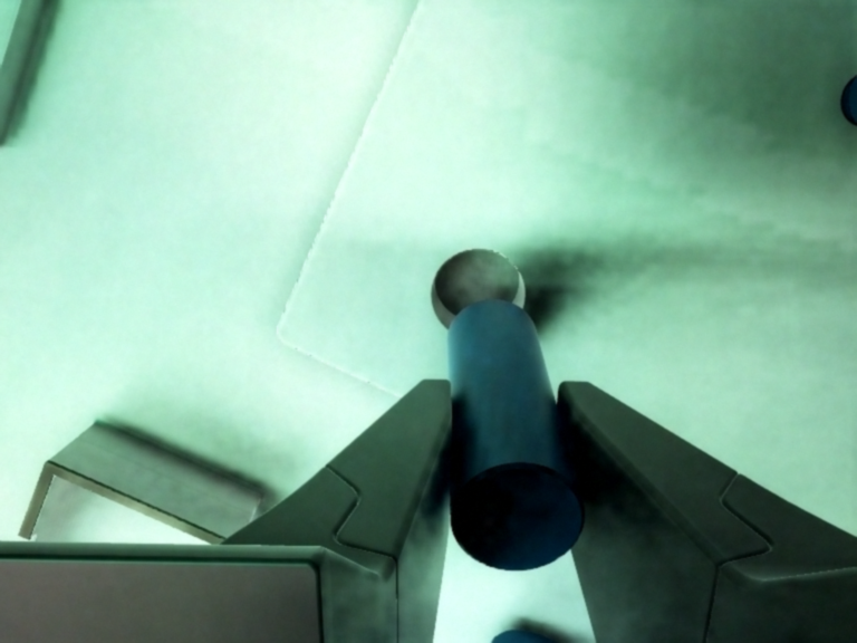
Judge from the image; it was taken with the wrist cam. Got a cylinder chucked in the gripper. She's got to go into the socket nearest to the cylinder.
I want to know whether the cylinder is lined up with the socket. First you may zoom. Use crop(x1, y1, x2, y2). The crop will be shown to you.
crop(320, 160, 760, 600)
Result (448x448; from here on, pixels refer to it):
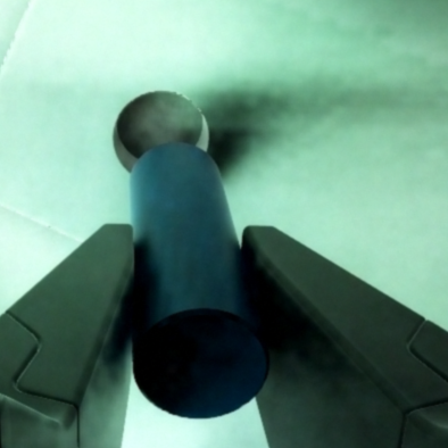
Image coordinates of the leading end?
(174, 183)
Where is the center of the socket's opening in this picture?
(160, 137)
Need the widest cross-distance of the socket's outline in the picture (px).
95 px
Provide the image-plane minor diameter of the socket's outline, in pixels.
91 px
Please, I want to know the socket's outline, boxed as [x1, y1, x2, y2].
[113, 91, 208, 183]
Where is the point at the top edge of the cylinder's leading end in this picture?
(176, 140)
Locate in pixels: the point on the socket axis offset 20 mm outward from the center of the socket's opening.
(163, 165)
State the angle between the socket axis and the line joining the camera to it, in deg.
12°
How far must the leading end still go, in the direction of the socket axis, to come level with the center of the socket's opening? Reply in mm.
Can't tell exactly when looking along the axis: roughly 2 to 17 mm. A side view would settle it.
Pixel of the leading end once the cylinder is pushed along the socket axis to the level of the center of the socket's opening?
(173, 172)
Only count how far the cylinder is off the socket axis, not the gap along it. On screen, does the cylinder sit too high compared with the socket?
No
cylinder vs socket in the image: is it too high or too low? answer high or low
low
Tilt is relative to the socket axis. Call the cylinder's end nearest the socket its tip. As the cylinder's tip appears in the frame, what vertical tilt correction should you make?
Tip tilted down
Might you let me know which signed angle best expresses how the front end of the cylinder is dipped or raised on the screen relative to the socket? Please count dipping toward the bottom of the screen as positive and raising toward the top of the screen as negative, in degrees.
-10°
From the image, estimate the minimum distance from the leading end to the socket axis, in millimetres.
6.8 mm
